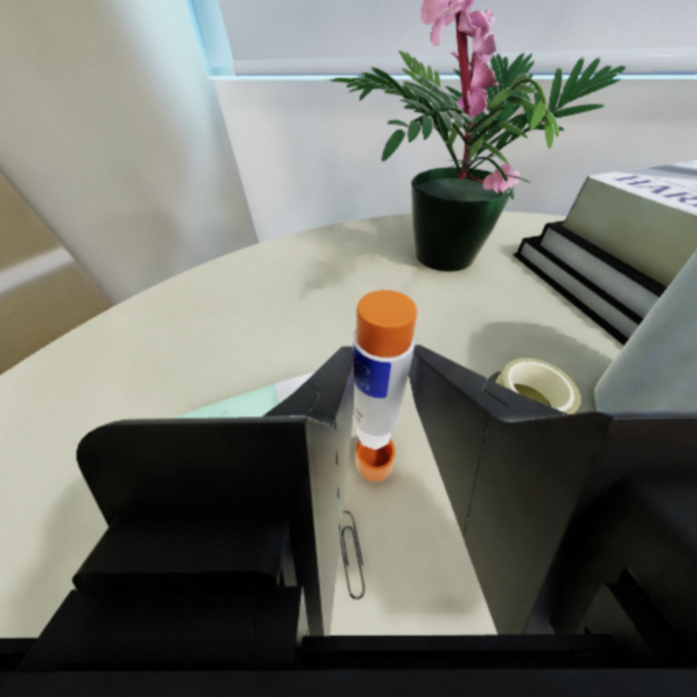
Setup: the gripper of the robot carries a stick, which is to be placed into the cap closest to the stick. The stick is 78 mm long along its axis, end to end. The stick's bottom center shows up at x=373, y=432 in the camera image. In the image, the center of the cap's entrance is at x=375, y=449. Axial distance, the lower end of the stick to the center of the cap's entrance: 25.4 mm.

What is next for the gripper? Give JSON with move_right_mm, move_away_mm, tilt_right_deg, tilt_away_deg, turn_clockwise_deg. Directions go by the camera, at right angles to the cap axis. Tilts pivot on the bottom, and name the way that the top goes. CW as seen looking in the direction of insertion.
{"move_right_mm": 1.6, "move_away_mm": 2.4, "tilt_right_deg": -1, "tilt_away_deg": -2, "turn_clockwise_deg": 0}
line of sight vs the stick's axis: 27 deg
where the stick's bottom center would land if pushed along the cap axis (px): x=372, y=453
